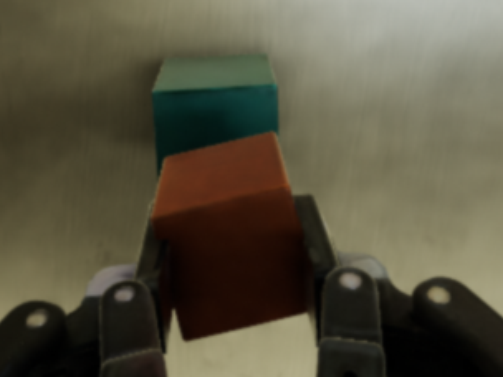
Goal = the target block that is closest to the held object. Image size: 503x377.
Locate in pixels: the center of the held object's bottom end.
(231, 195)

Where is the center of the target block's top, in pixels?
(217, 146)

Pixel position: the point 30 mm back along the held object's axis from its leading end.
(234, 246)

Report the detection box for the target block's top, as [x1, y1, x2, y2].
[150, 84, 282, 207]

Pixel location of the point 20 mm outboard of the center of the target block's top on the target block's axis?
(217, 170)

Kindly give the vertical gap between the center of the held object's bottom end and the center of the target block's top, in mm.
33 mm

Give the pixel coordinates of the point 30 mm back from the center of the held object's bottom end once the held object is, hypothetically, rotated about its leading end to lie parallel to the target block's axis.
(234, 247)

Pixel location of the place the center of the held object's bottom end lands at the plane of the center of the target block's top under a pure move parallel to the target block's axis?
(230, 153)

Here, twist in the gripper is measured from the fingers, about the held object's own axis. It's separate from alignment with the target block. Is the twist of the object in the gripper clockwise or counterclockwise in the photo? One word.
counterclockwise

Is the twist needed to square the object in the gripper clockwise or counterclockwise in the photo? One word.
clockwise

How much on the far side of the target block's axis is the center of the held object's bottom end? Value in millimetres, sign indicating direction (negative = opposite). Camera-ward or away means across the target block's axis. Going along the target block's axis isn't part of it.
3

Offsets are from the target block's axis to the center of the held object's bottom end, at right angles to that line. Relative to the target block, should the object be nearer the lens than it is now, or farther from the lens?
Nearer

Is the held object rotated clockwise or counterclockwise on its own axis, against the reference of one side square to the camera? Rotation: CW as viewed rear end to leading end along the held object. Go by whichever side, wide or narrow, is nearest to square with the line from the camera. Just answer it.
Counterclockwise

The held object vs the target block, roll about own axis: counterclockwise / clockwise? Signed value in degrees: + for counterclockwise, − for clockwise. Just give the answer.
10

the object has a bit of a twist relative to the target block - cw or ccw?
ccw
